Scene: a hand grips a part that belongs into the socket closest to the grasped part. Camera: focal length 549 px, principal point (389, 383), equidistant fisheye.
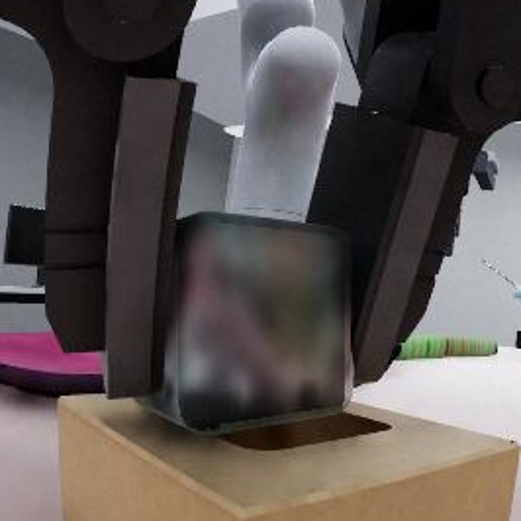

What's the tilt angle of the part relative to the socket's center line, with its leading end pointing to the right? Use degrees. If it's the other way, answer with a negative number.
4.1
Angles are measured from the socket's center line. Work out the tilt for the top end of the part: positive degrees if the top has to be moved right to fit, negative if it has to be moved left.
+4.1°
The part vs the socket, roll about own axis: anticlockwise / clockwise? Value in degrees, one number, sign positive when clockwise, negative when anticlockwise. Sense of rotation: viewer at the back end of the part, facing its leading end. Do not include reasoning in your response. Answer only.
5.3
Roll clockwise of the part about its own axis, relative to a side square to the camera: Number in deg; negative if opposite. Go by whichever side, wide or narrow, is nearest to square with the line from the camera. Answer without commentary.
-28.4
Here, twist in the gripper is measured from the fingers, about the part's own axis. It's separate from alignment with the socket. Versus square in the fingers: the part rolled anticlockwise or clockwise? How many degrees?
Anticlockwise, 10.7°
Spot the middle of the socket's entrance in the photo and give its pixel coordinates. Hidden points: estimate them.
(272, 417)
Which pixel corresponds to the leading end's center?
(236, 411)
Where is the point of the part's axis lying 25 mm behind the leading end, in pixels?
(238, 229)
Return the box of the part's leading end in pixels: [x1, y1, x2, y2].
[125, 391, 364, 442]
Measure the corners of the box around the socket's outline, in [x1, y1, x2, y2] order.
[143, 394, 411, 453]
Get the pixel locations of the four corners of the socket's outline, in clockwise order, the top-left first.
(143, 403), (283, 394), (411, 429), (254, 453)
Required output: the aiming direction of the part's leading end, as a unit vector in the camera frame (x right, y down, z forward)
[-0.03, 0.99, 0.14]
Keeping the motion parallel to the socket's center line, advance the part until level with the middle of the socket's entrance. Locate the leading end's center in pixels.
(236, 419)
